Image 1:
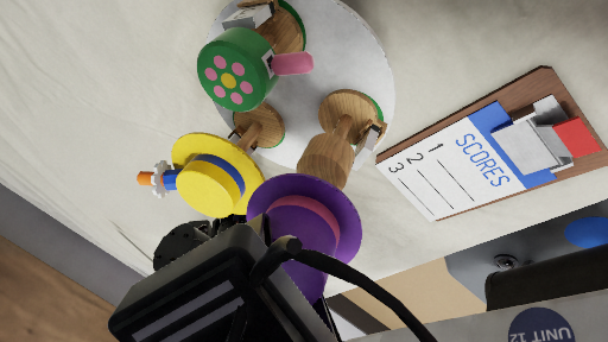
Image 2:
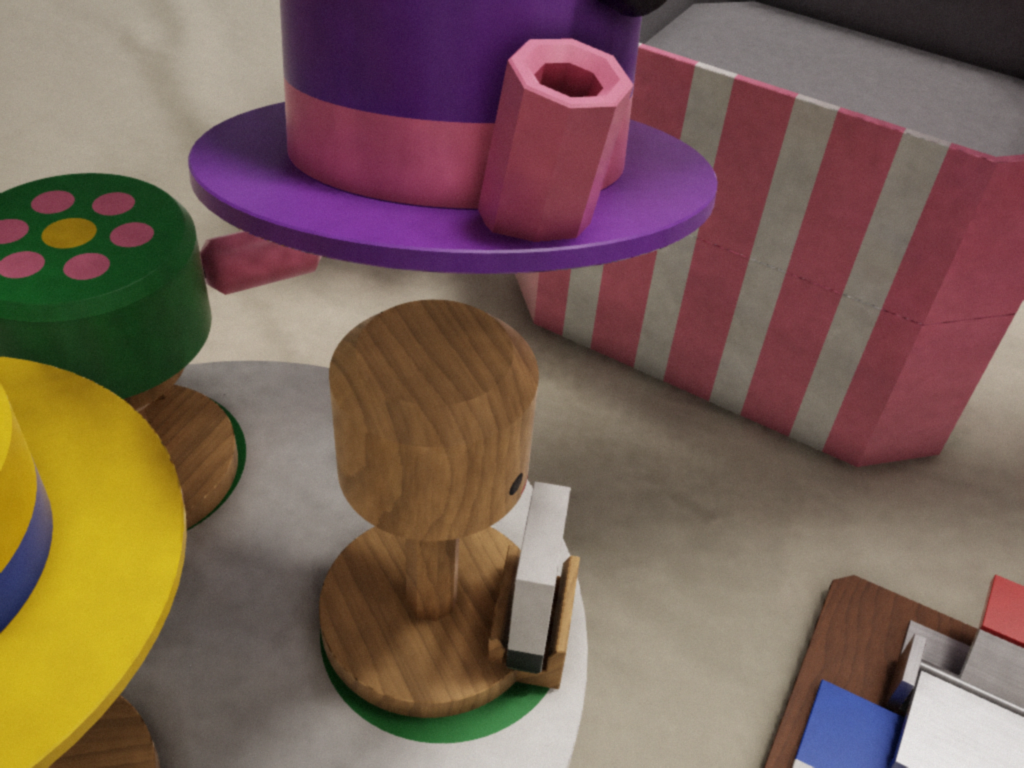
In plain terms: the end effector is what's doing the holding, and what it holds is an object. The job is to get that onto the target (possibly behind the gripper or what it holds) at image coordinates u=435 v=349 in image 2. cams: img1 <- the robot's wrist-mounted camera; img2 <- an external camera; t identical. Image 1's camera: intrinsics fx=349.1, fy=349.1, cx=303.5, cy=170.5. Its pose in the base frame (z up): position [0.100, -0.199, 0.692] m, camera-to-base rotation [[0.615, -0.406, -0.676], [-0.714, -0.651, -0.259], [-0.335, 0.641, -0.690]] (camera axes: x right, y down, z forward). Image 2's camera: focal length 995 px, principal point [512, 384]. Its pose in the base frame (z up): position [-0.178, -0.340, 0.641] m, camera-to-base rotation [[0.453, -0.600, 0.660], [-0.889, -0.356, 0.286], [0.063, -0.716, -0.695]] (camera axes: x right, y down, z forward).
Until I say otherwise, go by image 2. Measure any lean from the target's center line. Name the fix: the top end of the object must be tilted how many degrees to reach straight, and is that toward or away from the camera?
14 degrees toward the camera
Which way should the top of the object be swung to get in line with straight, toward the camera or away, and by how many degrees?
Toward the camera, 14°
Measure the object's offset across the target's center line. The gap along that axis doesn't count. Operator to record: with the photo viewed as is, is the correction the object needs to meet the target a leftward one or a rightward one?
Leftward
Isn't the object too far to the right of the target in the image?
Yes
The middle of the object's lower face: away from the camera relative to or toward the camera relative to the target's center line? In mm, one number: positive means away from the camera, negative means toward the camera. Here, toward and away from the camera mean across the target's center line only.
-3.7
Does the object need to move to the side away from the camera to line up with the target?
Yes
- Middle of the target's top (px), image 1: [318, 179]
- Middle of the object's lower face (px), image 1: [302, 225]
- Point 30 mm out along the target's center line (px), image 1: [304, 210]
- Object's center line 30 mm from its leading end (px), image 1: [288, 256]
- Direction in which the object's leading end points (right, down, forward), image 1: [0.27, -0.46, 0.85]
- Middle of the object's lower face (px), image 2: [457, 172]
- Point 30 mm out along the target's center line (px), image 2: [436, 208]
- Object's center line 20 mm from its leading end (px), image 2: [461, 32]
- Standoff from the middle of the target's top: 39.0 mm
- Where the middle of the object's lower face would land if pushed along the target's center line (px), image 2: [451, 363]
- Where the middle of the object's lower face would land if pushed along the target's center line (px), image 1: [321, 184]
